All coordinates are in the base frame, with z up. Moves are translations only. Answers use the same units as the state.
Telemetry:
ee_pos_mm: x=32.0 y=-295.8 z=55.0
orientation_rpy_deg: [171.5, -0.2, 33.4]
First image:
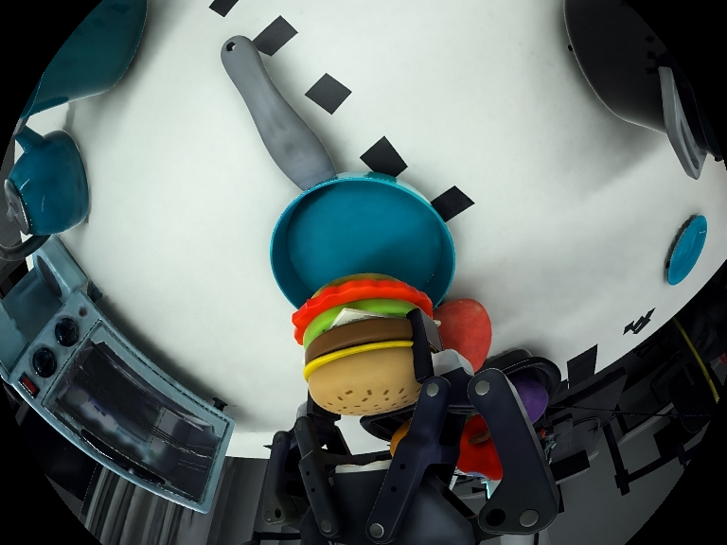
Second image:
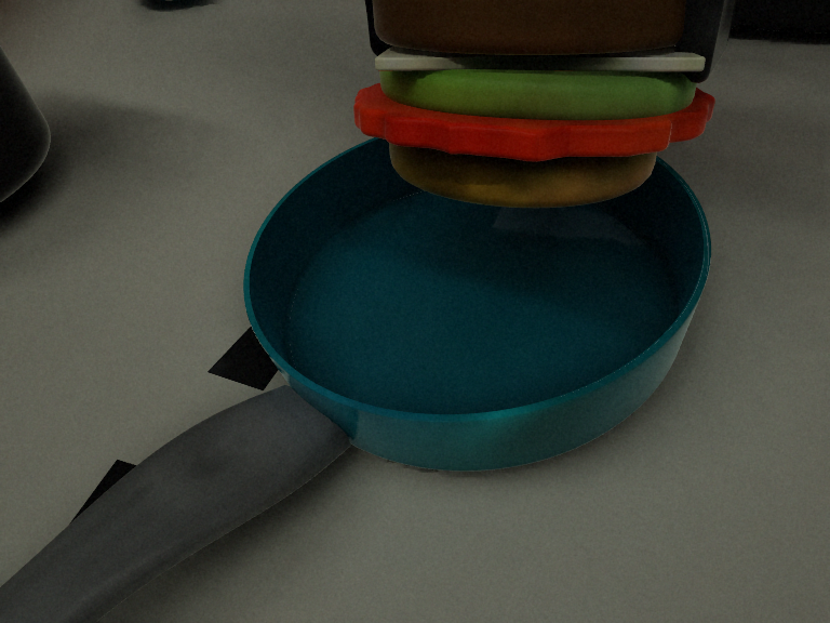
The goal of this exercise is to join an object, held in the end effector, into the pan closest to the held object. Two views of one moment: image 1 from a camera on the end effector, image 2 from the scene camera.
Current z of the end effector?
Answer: 55.0 mm

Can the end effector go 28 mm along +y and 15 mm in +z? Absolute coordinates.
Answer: x=32.0 y=-267.8 z=70.0

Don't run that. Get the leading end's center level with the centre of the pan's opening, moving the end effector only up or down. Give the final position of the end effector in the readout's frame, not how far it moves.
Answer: x=32.0 y=-295.8 z=43.7
